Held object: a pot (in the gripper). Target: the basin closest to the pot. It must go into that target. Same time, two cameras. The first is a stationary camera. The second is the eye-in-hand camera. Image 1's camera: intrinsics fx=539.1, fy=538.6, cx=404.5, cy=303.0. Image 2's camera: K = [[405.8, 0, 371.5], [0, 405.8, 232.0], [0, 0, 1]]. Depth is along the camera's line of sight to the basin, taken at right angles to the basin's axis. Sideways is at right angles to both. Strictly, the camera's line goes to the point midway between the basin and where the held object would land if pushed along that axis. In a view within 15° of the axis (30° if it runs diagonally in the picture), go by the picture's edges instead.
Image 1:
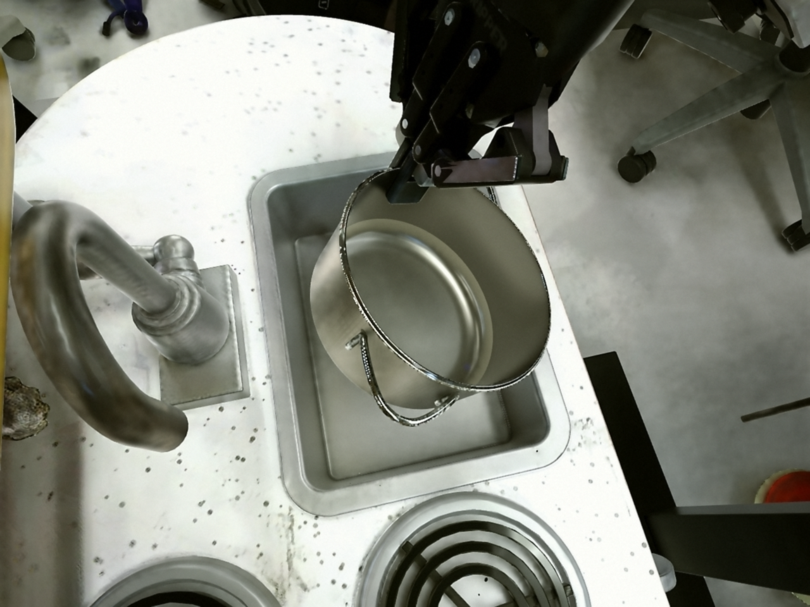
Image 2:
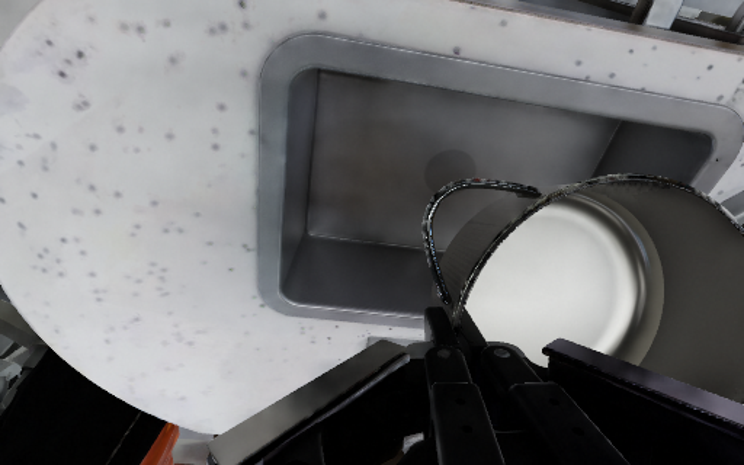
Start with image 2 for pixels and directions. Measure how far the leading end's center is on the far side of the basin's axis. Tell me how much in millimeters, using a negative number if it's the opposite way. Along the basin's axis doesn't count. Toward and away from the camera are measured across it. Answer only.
20
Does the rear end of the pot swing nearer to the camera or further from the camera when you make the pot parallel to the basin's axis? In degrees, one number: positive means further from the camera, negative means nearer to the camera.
23.7
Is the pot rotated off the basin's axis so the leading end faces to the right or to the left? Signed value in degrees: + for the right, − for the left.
-16.6
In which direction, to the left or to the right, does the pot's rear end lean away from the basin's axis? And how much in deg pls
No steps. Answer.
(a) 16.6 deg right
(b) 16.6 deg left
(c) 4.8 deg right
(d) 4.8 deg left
a
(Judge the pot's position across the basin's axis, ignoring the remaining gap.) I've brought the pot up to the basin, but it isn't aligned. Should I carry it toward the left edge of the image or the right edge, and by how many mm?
The left edge, 18 mm
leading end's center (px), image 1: (398, 316)
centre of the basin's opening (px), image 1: (395, 303)
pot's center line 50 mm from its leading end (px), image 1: (443, 279)
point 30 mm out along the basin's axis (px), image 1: (396, 286)
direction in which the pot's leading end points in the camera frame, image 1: [-0.50, 0.42, 0.76]
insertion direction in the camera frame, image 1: [-0.03, 0.37, 0.93]
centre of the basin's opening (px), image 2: (472, 232)
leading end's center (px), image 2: (535, 297)
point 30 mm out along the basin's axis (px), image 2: (483, 264)
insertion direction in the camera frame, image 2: [-0.02, -0.59, 0.80]
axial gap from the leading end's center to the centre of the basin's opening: 46 mm
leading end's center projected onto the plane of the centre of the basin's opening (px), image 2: (510, 243)
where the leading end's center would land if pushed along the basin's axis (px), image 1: (396, 340)
